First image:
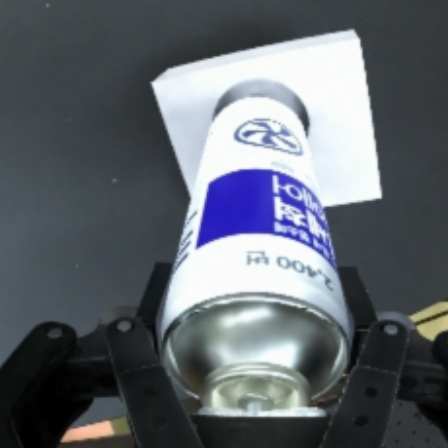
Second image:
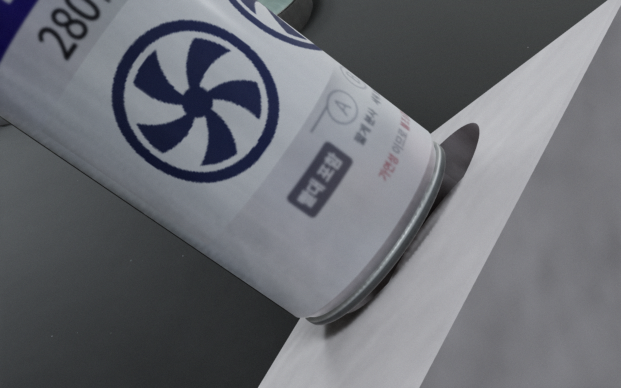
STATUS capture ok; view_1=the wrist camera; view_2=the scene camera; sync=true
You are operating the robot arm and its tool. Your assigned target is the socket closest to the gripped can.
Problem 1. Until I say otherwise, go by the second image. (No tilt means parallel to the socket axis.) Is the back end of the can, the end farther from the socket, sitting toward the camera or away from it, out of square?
Toward the camera
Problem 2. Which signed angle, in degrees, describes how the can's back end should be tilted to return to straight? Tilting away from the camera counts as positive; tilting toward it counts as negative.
+6°
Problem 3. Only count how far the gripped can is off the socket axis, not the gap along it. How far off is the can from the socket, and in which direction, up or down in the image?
8.6 mm down
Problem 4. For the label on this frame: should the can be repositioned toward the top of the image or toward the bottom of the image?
Top
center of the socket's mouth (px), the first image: [260, 125]
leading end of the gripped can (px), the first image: [257, 140]
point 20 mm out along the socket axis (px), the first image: [256, 138]
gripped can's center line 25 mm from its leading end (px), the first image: [256, 157]
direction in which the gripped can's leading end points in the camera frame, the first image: [-0.03, -0.51, 0.86]
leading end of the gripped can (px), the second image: [374, 233]
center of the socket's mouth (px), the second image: [406, 216]
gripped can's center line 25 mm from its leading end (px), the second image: [300, 179]
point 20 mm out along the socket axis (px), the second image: [345, 174]
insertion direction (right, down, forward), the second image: [0.82, 0.57, 0.09]
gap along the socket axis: 4.5 mm
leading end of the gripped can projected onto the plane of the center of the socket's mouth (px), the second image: [388, 242]
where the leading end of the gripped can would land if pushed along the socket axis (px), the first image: [257, 137]
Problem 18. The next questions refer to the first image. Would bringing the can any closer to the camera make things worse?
No
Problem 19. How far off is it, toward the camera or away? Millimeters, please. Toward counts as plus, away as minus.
-8.5 mm
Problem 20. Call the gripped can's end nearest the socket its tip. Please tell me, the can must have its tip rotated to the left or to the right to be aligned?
To the right.
